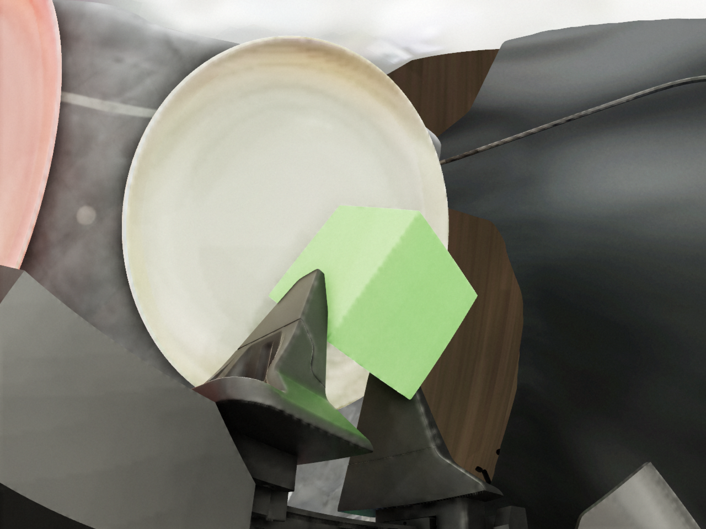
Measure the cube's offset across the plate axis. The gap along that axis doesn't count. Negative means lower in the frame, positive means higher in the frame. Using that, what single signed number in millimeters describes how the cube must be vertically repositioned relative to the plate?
+25.8 mm
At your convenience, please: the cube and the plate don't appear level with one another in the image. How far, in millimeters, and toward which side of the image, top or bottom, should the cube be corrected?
Toward the top, 25.8 mm
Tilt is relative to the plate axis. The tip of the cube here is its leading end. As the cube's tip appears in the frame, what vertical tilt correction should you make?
Tip tilted down
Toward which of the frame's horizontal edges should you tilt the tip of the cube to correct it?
Toward the bottom edge
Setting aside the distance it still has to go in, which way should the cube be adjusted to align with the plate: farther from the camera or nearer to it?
Farther
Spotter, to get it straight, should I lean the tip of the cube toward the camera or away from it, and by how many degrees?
Toward the camera, 7°
